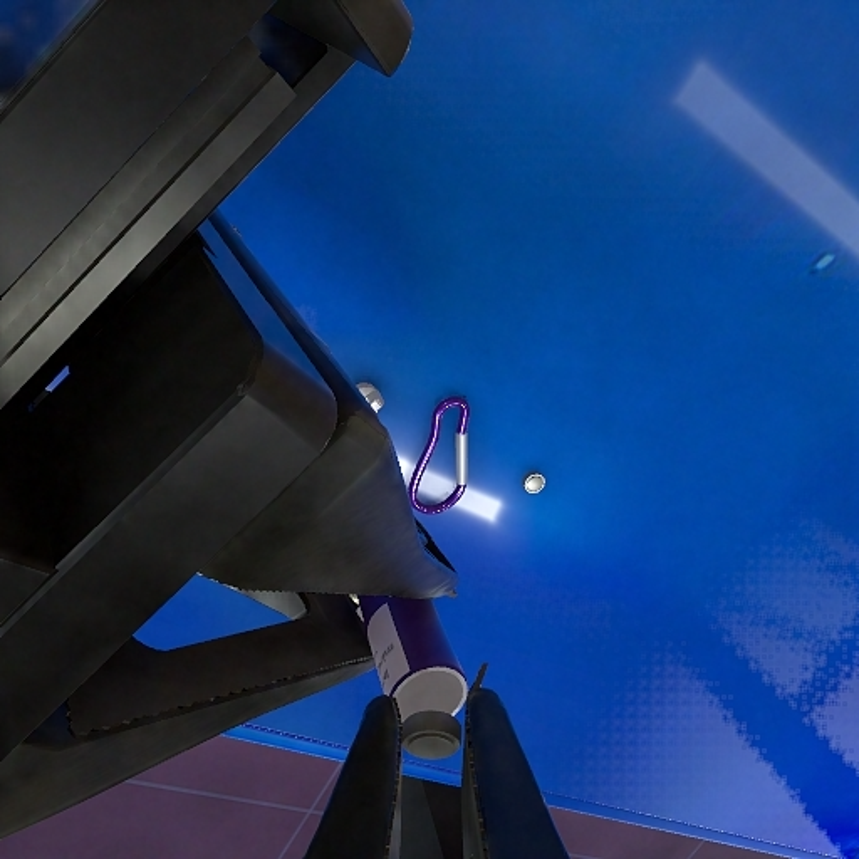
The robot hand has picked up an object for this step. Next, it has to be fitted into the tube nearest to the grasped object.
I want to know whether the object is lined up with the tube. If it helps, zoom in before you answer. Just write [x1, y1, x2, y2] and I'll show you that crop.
[330, 640, 500, 810]
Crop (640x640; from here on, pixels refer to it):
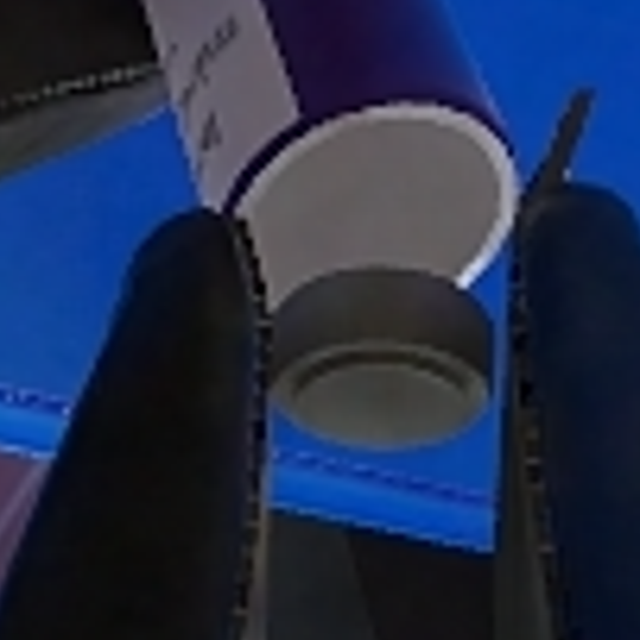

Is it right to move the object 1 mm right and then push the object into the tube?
No. Tilt the object's tail end 18° right and 10° towards the camera, pivoting on its leading end. Then make that move, and guide it straight in.
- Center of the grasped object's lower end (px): [382, 322]
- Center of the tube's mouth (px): [373, 220]
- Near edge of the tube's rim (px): [343, 128]
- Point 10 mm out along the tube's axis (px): [441, 418]
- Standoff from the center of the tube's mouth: 5 mm
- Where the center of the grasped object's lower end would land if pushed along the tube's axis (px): [351, 229]
